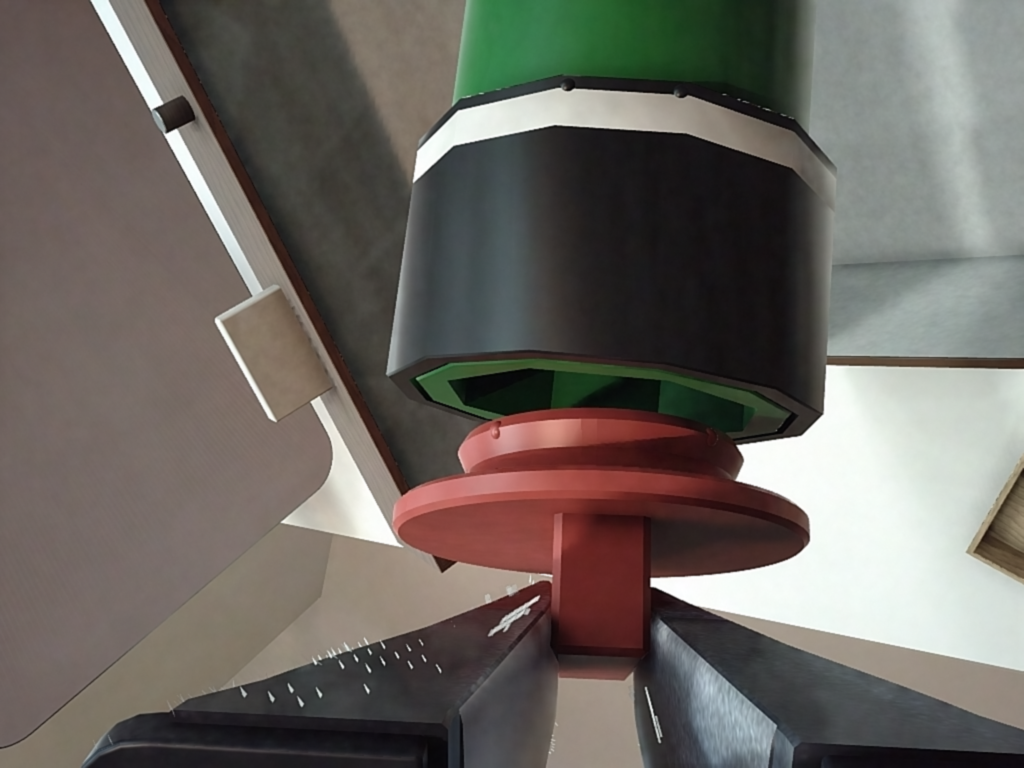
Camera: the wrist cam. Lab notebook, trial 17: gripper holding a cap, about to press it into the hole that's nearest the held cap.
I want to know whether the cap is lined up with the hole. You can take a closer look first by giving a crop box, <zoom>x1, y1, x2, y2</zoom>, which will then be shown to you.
<zoom>360, 258, 870, 768</zoom>
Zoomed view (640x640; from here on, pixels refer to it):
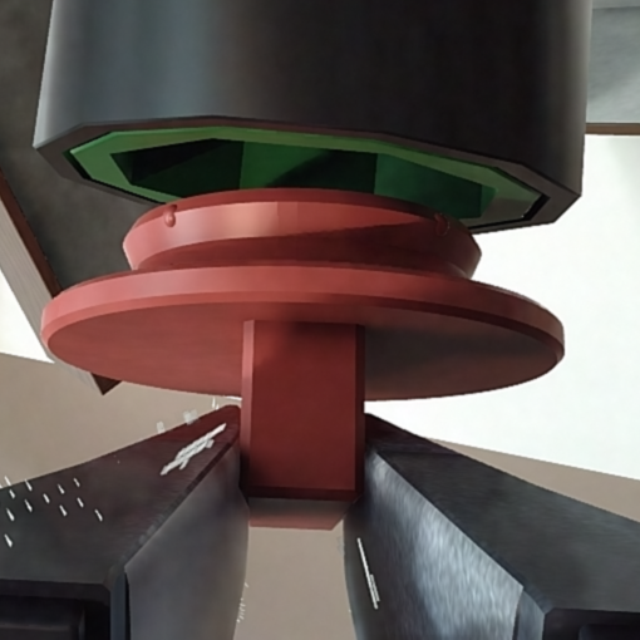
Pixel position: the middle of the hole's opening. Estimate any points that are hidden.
[301, 187]
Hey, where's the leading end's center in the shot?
[300, 240]
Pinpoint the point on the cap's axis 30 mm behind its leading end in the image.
[295, 506]
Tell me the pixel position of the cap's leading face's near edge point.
[304, 184]
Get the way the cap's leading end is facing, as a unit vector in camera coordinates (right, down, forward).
[0.05, -0.94, 0.33]
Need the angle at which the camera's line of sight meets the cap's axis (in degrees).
74.1°
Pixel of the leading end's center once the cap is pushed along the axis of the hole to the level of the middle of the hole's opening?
[305, 191]
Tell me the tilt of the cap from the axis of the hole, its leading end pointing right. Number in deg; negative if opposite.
-4.2
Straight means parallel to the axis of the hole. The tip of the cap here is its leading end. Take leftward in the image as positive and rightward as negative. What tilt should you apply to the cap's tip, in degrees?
-4.2°
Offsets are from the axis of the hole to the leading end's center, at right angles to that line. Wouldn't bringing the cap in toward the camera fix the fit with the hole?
Yes
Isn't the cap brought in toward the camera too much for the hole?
No
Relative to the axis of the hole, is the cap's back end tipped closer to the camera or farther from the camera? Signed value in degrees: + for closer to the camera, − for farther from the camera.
7.2
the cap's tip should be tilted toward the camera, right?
yes
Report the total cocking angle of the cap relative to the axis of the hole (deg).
8.3°
